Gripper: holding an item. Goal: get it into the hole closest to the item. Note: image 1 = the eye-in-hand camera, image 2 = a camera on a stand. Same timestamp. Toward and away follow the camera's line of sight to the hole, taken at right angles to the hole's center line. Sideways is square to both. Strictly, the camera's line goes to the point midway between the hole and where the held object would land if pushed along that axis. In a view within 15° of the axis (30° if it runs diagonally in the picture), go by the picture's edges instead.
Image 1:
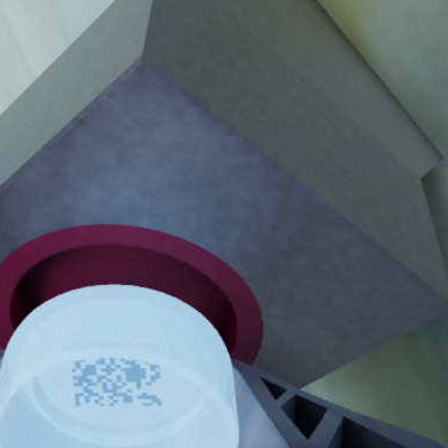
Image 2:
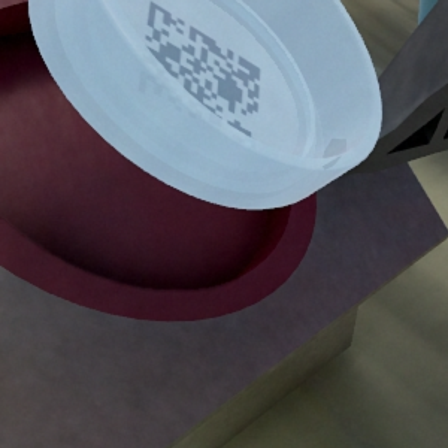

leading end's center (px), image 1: (118, 366)
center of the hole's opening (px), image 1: (122, 325)
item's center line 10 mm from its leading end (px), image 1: (114, 424)
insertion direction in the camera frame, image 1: [0.10, -0.58, 0.81]
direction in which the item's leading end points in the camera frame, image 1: [0.02, -0.48, 0.88]
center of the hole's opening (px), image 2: (150, 150)
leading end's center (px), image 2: (201, 84)
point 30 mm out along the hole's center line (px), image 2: (267, 32)
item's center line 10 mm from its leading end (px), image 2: (249, 39)
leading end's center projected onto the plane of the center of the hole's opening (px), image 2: (165, 121)
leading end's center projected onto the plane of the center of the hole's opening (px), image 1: (127, 306)

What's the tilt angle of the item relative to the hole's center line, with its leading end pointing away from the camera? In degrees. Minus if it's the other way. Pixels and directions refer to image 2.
-8

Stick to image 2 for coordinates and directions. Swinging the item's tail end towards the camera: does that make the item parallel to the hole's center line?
yes

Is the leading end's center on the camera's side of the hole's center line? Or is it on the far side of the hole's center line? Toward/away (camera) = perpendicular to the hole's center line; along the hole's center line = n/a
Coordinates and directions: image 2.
far side

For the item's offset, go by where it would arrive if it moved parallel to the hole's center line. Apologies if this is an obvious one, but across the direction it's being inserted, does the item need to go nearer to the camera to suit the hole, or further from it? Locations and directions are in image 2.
nearer

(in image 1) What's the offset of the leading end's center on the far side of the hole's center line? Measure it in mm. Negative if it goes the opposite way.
-4.8

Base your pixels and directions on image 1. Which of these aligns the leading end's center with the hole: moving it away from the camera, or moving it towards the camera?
away
